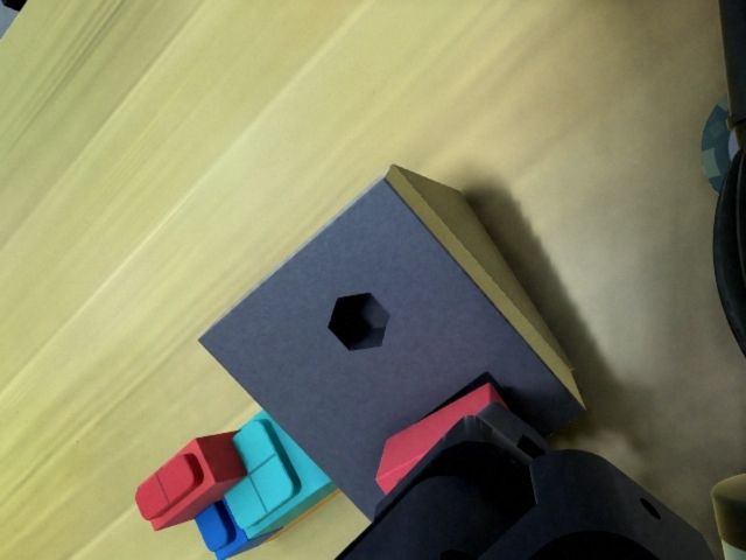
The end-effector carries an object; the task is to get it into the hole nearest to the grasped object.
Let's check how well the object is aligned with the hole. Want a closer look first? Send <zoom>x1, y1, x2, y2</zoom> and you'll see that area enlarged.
<zoom>330, 270, 620, 560</zoom>
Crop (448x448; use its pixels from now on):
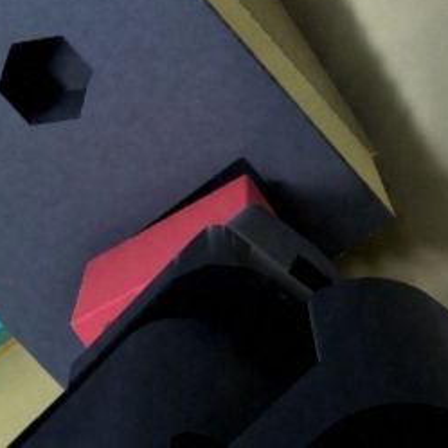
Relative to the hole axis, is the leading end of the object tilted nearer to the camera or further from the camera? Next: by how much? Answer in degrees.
Further, 1°
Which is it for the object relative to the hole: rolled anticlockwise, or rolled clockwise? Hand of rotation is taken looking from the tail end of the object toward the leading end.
Clockwise
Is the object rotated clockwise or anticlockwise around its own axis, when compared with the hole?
Clockwise
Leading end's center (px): [190, 256]
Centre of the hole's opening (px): [197, 248]
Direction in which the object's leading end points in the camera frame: [0.15, -0.26, 0.95]
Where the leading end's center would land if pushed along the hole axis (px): [190, 250]
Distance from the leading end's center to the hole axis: 1 mm
